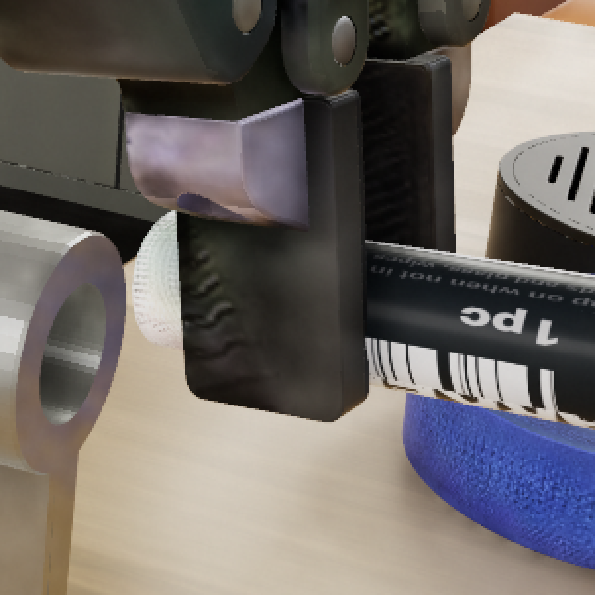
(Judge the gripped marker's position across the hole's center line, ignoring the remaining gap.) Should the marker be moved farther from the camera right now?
Yes
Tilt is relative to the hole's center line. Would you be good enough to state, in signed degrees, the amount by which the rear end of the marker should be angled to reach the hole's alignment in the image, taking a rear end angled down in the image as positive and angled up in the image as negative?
+1.9°
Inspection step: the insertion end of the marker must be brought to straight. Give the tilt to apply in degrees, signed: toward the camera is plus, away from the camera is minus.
14.5°
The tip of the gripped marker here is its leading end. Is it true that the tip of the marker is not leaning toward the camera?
Yes
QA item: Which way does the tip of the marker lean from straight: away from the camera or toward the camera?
The tip leans 14.5° away from the camera.
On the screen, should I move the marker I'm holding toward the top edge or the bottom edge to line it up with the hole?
bottom
